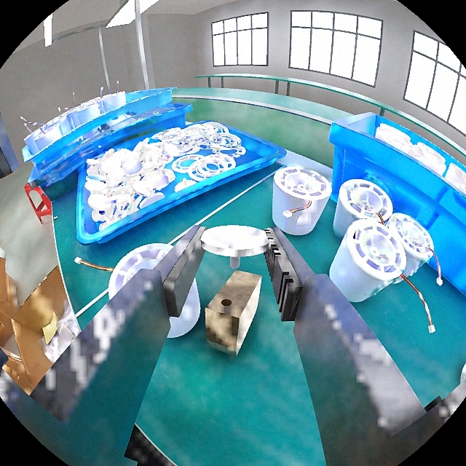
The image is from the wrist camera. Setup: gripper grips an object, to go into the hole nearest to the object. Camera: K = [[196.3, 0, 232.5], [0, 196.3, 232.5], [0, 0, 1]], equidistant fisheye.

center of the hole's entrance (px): (226, 302)
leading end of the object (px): (234, 267)
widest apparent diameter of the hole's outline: 11 px
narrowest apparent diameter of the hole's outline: 7 px
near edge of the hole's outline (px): (226, 305)
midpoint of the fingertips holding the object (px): (235, 238)
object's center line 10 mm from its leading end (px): (235, 248)

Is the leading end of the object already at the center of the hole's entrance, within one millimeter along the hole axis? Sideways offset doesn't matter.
no
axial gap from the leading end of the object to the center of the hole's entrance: 22.3 mm
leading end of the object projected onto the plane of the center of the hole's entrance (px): (232, 303)
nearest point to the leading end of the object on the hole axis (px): (228, 266)

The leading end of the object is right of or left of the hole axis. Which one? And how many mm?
3.2 mm right

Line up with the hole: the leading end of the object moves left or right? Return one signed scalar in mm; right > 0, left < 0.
-3.2

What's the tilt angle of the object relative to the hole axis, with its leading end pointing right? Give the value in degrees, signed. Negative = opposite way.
+2

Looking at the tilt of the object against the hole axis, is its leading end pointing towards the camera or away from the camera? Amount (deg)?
1 degree towards
